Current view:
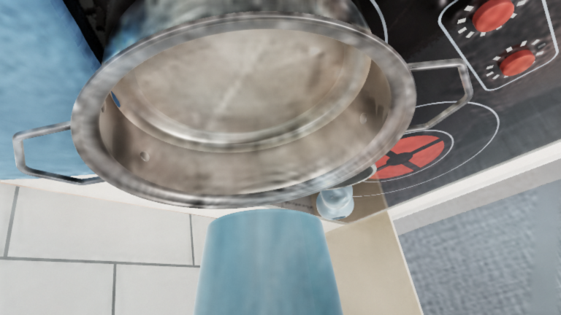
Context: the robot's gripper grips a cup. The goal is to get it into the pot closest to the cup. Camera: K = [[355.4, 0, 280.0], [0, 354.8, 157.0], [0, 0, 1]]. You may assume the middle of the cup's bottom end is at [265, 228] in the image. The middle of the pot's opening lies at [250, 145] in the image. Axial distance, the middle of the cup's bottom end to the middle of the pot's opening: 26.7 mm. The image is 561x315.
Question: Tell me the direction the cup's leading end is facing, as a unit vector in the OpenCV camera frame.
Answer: [-0.06, -0.88, 0.48]
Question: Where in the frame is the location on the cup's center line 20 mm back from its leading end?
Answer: [267, 305]
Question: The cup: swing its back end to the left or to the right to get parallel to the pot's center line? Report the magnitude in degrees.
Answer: right, 6°
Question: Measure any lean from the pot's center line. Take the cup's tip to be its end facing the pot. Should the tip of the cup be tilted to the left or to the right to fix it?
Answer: The tip should be tilted to the left.
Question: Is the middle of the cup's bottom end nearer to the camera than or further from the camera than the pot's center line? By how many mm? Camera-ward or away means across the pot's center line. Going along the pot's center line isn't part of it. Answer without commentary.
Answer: further, 0.7 mm
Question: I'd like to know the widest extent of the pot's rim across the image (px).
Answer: 324 px
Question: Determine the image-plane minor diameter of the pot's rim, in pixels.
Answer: 177 px
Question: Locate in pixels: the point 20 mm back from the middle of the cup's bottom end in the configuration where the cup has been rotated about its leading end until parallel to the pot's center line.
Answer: [276, 304]
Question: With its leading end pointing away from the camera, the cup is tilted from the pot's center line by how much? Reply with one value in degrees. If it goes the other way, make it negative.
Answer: 0
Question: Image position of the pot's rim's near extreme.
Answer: [231, 23]
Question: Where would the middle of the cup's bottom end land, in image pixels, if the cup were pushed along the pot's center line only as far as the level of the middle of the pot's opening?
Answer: [253, 146]
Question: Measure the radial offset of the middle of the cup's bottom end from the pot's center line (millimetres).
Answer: 1.1 mm
